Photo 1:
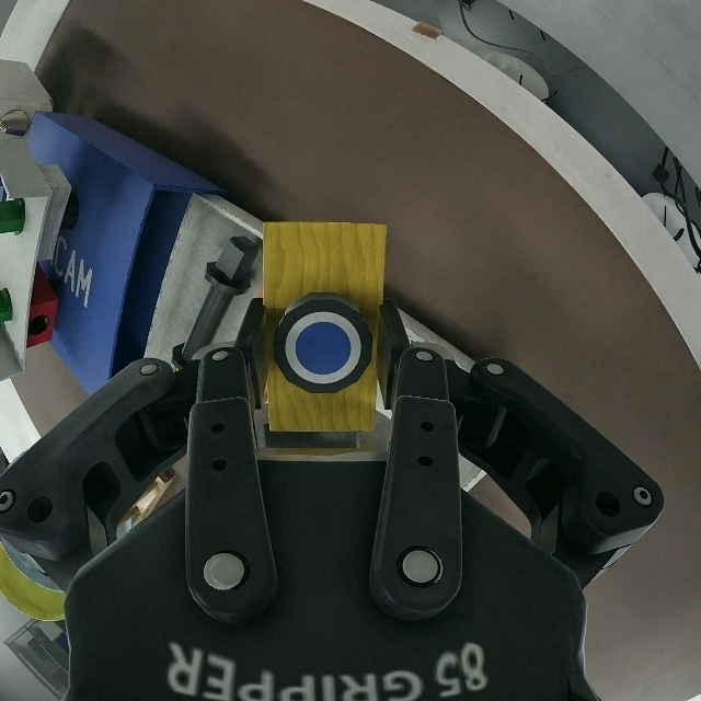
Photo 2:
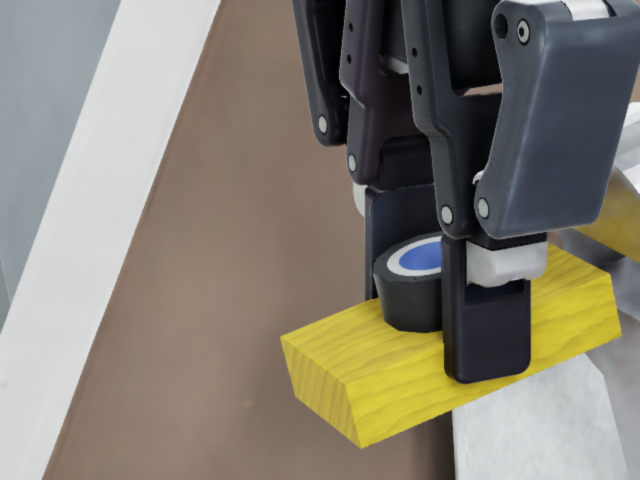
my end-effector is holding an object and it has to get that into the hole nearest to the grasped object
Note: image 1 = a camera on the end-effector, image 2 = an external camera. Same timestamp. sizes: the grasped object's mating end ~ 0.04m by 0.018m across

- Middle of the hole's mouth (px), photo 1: (308, 435)
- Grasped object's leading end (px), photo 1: (321, 420)
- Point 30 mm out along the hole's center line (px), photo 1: (305, 366)
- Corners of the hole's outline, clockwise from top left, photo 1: (262, 423), (357, 424), (360, 447), (254, 447)
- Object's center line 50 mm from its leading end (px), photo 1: (322, 296)
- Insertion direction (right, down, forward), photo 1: [-0.01, 0.95, 0.30]
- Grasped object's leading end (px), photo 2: (576, 283)
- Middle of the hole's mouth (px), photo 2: (605, 273)
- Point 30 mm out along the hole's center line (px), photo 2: (508, 318)
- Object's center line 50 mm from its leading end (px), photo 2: (409, 353)
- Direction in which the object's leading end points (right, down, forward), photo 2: [0.88, -0.35, 0.31]
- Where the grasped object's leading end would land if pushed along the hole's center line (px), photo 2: (595, 274)
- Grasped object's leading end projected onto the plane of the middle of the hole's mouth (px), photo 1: (322, 433)
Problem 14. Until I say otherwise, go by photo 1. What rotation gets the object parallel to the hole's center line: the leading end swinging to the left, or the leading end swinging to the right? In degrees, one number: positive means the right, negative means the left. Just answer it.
1
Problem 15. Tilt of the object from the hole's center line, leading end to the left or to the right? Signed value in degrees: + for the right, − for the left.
-1
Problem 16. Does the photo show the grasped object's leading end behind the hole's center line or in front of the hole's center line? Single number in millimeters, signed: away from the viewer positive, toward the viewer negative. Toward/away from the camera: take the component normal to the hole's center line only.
1.7
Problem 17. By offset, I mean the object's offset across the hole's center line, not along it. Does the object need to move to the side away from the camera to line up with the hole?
No
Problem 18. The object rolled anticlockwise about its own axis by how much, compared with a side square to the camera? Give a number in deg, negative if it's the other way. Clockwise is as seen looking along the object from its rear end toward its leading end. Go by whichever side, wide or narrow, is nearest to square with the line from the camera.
1
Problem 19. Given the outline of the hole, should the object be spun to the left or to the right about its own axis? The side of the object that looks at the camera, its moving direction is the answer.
Left
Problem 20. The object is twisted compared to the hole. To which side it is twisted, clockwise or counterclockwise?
Counterclockwise
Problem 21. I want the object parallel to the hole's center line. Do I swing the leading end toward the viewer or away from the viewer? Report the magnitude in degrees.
Toward, 1°
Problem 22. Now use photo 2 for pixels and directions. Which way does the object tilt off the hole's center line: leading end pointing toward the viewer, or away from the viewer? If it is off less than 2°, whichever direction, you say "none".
none
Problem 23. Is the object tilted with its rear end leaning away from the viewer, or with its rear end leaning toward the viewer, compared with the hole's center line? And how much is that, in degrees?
Away, 1°
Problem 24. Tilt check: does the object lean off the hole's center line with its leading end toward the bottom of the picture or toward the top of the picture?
Down
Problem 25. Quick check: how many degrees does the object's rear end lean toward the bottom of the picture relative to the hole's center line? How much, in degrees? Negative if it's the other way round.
-2
